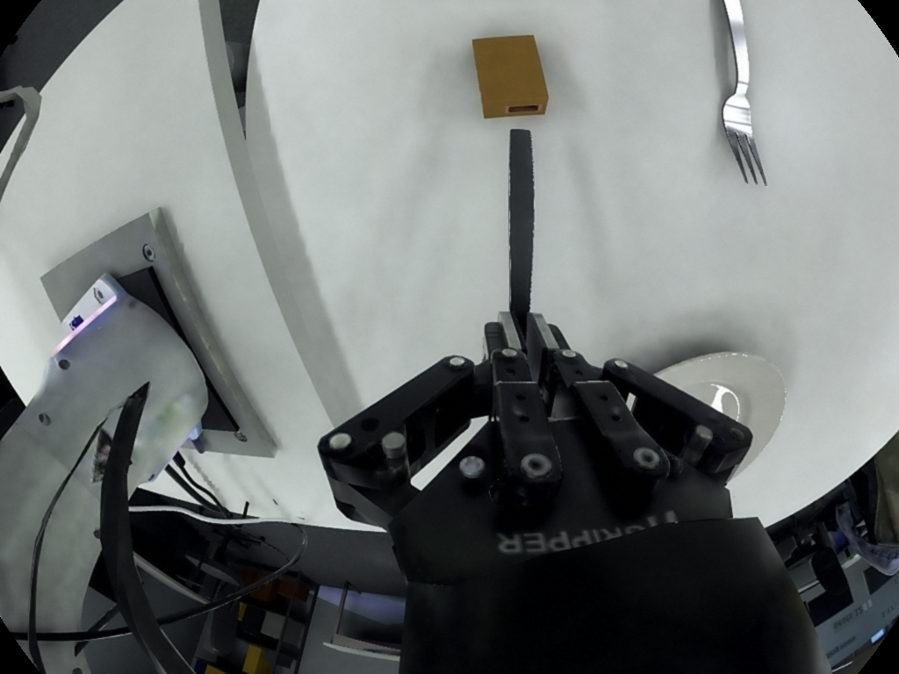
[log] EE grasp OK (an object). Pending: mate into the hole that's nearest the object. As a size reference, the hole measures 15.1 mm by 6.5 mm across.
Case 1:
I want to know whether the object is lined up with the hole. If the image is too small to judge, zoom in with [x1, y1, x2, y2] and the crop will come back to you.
[440, 80, 580, 220]
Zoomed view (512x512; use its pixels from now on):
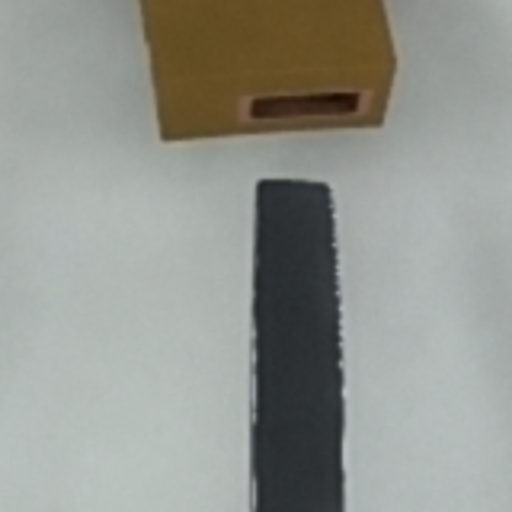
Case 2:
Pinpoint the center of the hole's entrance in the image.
(305, 105)
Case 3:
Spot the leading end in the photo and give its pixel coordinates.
(293, 184)
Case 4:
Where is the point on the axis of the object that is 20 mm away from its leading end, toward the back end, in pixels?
(296, 319)
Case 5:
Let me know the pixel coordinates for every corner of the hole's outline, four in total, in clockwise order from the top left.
(251, 98), (360, 91), (356, 113), (250, 120)
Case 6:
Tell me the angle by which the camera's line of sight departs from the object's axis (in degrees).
63
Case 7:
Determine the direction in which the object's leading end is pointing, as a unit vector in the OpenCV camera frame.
[0.02, -0.99, -0.11]
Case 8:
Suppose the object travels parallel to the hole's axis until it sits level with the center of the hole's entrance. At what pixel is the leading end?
(278, 97)
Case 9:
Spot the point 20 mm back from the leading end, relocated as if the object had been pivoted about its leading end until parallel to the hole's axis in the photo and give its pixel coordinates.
(314, 319)
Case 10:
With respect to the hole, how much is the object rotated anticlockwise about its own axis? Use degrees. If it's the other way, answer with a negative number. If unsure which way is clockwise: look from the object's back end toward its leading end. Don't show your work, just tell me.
-5
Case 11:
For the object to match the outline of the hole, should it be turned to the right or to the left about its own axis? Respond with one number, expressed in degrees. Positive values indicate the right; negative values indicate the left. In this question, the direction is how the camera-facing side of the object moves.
-5
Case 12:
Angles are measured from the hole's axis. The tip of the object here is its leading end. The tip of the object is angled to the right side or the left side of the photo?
It is angled to the right side.
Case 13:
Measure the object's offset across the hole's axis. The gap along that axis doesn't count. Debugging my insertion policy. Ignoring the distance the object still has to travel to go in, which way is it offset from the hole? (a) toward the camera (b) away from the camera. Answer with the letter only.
a
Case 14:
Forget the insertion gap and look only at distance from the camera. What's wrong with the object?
Too close to the camera.
